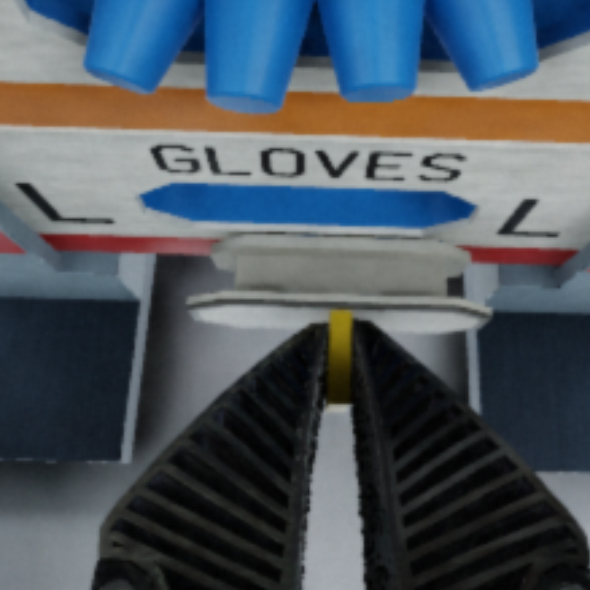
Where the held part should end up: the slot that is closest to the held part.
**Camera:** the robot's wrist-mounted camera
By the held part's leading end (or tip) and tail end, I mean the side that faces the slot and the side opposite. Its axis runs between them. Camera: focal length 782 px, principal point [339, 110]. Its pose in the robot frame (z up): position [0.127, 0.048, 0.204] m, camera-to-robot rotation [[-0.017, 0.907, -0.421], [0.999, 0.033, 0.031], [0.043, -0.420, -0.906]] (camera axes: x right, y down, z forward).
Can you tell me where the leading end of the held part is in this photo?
[340, 253]

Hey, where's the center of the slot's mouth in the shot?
[307, 211]

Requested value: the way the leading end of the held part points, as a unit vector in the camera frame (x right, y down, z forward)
[0.02, -0.91, 0.42]

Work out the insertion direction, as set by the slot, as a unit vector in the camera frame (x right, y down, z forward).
[0.02, -0.91, 0.42]

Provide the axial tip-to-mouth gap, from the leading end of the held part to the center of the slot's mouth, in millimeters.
1.3

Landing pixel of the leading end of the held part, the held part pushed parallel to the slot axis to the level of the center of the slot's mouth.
[340, 247]

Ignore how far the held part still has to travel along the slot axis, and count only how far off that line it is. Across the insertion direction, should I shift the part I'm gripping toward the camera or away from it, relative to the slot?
I should shift it toward the camera.

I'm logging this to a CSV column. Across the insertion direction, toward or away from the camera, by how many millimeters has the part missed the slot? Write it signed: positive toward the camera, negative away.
-23.0

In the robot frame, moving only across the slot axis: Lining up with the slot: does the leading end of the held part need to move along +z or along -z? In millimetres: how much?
22.9 mm +z

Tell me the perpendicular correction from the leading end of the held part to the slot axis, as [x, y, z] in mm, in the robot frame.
[0.0, -6.7, 22.9]

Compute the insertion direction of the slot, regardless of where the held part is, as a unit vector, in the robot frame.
[-1.00, 0.00, 0.00]

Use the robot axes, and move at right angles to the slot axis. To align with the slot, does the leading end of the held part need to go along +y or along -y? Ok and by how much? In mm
6.7 mm -y

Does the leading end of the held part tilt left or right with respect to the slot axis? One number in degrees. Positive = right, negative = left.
0

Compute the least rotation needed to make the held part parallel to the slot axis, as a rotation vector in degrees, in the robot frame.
[0, 0, 0]
